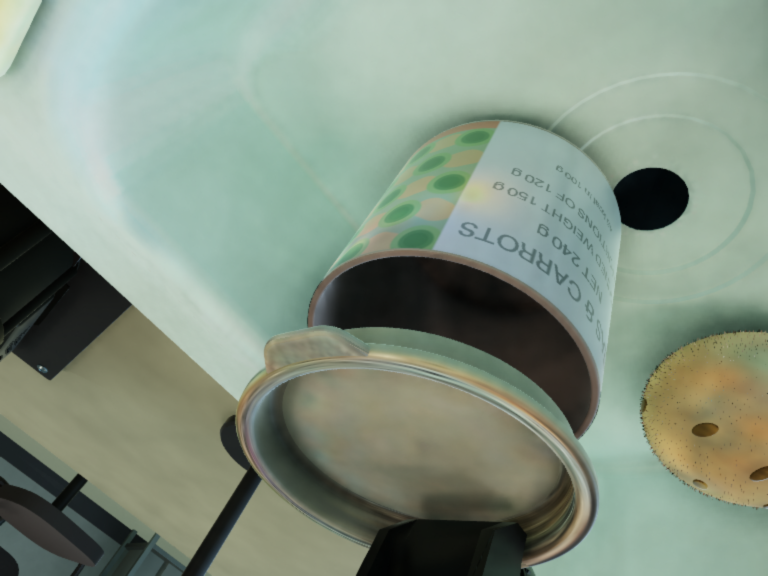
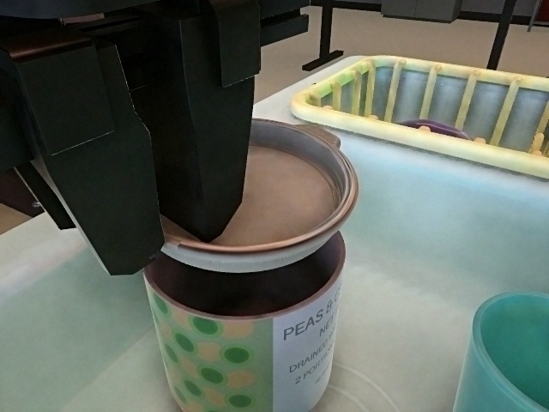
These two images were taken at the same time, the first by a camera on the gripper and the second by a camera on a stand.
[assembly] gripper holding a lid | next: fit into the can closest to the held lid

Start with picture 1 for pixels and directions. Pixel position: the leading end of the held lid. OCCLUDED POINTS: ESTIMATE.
[415, 438]

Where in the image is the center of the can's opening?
[440, 371]

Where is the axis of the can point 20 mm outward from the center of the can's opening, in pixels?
[409, 450]

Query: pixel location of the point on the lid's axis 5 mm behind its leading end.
[409, 461]

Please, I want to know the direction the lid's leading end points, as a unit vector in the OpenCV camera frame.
[0.26, -0.64, 0.72]

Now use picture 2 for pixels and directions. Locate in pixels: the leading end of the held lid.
[241, 197]

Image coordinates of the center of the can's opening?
[244, 242]

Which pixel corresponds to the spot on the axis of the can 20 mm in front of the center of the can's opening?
[242, 187]

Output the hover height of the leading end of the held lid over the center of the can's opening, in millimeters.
16.8 mm

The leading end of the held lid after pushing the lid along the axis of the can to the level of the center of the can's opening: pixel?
[243, 243]

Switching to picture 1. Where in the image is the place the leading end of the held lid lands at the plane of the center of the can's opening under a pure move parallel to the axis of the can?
[441, 373]

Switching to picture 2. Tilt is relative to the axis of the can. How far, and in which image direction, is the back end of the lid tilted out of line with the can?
2° to the right

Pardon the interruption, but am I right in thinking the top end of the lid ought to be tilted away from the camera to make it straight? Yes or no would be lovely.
Yes

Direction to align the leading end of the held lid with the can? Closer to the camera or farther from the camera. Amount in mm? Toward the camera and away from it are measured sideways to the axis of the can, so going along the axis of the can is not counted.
Farther, 0.3 mm

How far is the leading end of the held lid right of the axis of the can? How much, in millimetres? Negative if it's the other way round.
-0.4
